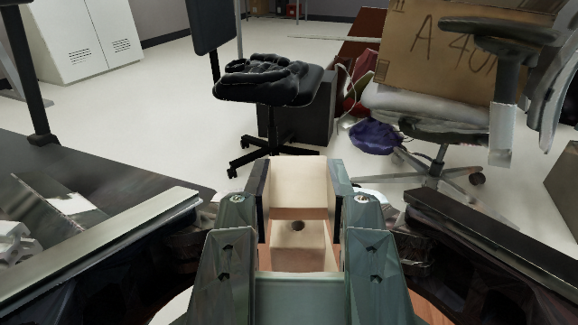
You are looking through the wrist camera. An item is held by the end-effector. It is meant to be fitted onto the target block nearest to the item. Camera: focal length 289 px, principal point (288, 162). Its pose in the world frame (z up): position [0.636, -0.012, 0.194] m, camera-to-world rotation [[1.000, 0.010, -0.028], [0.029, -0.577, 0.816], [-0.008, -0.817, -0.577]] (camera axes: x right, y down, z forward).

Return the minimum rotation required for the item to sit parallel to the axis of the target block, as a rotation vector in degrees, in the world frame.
[-21, 0, 0]

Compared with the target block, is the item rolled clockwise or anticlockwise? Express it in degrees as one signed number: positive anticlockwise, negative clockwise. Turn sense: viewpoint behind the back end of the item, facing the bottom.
1

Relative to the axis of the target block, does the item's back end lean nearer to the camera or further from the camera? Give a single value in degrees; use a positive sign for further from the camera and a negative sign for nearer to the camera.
-21

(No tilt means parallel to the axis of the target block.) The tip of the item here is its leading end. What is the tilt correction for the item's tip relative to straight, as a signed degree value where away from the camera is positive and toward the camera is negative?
-21°

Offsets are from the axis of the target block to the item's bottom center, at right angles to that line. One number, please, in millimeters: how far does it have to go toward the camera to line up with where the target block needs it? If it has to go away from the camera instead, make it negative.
+1.7 mm

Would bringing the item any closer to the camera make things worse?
No

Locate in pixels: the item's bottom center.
(297, 194)

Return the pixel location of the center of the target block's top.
(297, 225)

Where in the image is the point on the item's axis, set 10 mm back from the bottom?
(297, 184)

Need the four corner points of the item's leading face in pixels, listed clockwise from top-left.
(270, 170), (324, 170), (328, 220), (267, 220)

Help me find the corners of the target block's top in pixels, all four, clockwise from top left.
(273, 205), (322, 206), (326, 248), (268, 247)

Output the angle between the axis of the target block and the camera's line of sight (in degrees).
43

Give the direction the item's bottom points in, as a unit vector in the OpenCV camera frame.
[0.02, 0.56, 0.83]
